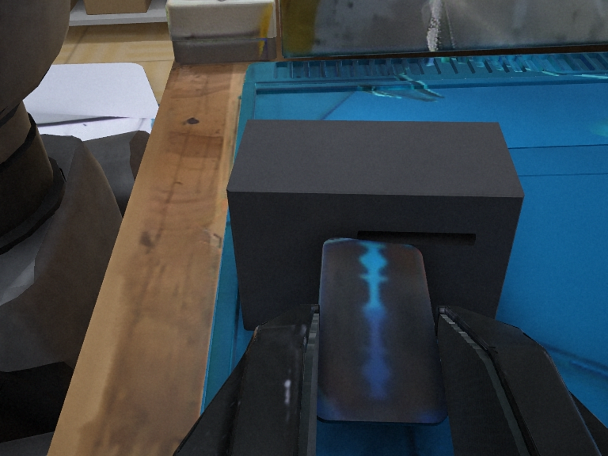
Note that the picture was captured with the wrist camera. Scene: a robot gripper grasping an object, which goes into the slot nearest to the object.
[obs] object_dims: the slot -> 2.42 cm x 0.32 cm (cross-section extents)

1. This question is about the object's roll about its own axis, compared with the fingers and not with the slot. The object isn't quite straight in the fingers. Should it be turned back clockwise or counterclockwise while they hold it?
It should be turned back counterclockwise, 7.2 degrees.

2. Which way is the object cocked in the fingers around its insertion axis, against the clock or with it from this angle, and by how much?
With the clock, 7.2°

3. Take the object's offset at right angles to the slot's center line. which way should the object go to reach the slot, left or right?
right

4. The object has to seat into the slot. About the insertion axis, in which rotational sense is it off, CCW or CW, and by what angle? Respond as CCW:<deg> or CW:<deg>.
CW:7.8

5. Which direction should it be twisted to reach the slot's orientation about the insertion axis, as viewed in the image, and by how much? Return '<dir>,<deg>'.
counterclockwise,7.8

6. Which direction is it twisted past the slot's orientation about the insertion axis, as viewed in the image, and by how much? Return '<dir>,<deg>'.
clockwise,7.8

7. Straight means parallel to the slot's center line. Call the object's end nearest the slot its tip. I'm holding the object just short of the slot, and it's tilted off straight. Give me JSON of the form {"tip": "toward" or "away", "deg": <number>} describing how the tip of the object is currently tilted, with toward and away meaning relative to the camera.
{"tip": "toward", "deg": 6.8}

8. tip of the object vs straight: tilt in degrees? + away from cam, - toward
-6.8°
